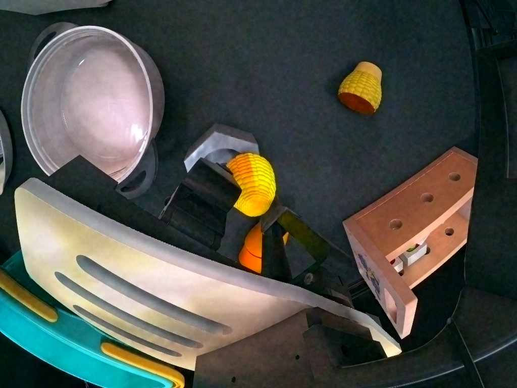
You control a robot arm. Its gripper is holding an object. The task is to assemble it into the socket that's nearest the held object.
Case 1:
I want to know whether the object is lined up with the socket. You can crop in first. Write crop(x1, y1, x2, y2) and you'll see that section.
crop(190, 120, 330, 260)
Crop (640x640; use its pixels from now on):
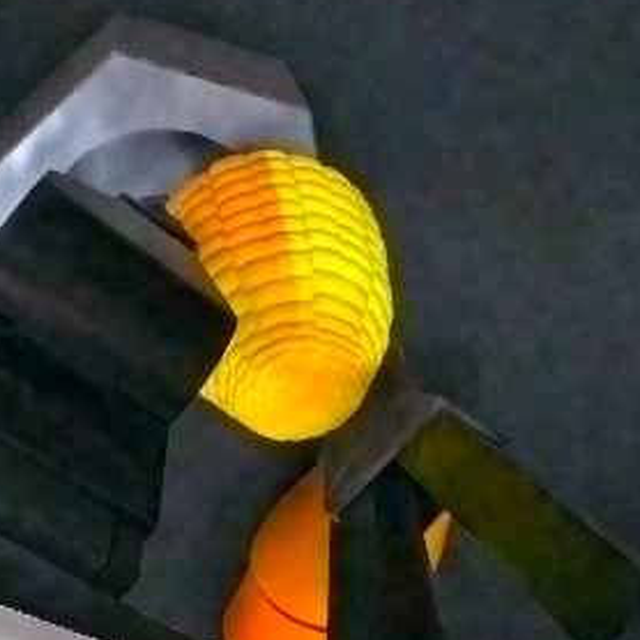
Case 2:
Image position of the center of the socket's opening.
(160, 238)
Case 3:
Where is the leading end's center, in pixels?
(263, 243)
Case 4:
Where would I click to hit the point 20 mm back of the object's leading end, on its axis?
(282, 319)
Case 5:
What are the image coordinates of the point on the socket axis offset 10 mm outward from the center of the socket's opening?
(162, 263)
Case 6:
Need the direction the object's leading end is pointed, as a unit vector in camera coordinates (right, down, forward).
[-0.18, -0.63, 0.75]
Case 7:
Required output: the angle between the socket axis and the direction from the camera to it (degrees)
23 deg
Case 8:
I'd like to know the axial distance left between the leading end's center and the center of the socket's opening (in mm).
3.4 mm
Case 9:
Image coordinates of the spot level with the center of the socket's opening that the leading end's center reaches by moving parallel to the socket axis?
(261, 234)
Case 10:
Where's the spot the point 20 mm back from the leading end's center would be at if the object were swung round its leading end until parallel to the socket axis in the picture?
(278, 298)
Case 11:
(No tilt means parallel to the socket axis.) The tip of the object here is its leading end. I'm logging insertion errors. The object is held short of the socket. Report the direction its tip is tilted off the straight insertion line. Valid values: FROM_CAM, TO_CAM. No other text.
TO_CAM
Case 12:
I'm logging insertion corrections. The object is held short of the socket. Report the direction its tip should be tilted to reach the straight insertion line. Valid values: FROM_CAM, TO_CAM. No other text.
FROM_CAM
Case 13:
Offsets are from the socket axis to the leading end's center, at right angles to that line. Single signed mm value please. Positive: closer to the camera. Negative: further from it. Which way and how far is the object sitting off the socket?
-2.5
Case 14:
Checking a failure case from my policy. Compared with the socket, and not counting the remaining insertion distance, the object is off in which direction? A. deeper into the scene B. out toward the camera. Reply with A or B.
A
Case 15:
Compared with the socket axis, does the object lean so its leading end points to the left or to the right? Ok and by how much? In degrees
0 deg
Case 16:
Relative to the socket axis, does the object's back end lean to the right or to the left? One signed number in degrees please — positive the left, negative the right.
0
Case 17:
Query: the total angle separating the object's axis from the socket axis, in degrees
11 deg
